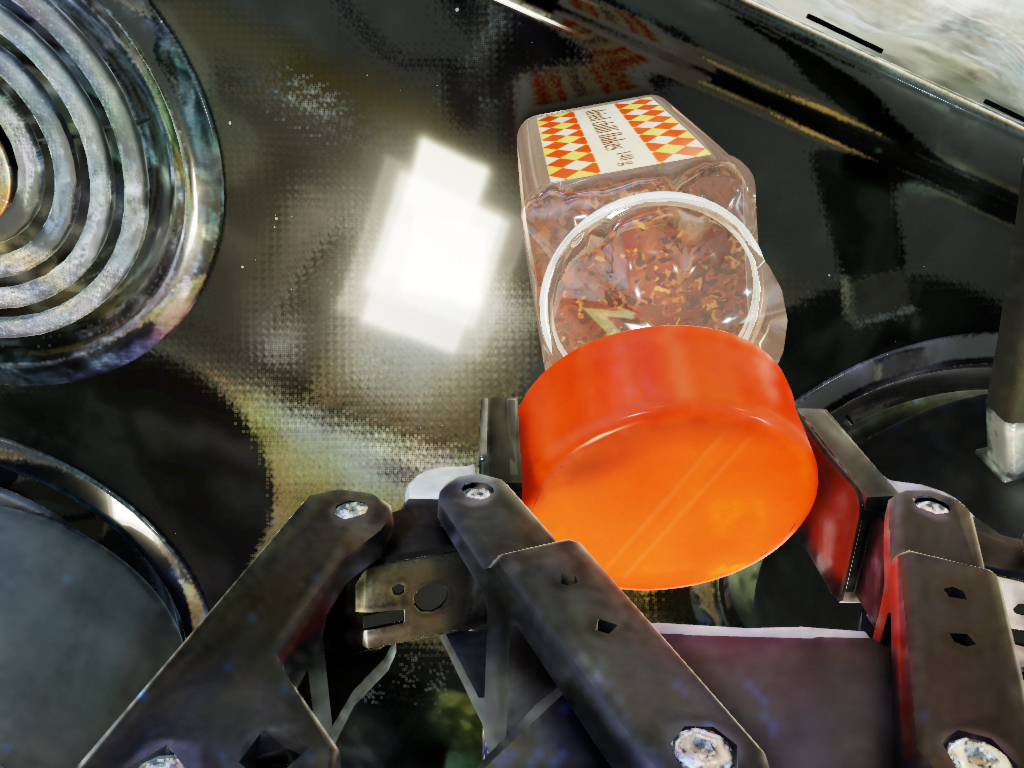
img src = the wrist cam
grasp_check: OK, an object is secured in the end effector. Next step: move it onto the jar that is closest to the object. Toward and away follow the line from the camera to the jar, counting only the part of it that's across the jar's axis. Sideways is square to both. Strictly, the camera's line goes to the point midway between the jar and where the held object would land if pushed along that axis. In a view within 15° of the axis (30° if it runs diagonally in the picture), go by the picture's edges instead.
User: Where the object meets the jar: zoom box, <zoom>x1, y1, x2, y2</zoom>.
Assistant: <zoom>400, 40, 960, 600</zoom>
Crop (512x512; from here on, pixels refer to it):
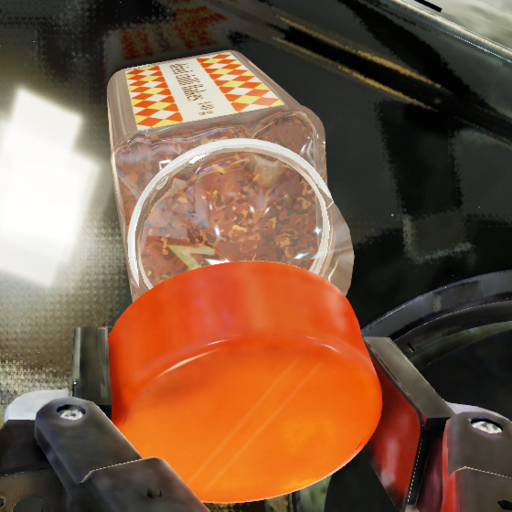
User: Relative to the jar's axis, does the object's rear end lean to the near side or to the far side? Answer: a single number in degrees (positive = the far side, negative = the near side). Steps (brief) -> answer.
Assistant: If it were straight, the object would be seen about 32° from end-on
It's seen about 48° from end-on
Its rear end leans 48 - 32 = 16° to the far side, so its leading end points to the near side
So: 16
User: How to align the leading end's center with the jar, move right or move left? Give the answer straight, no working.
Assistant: Right
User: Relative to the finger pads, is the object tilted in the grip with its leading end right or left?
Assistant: Left
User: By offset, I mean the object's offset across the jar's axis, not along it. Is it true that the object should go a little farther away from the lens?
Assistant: No
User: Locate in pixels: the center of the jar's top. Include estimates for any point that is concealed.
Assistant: (246,275)
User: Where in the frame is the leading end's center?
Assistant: (228,355)
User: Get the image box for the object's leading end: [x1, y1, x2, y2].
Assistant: [103, 258, 356, 431]
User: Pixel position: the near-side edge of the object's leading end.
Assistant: (190,266)
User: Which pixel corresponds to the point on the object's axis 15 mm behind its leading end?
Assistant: (240,407)
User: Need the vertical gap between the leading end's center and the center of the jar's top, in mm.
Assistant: 15.9
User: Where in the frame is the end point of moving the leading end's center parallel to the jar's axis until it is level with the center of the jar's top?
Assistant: (218,321)
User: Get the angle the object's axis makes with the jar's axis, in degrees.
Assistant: 16
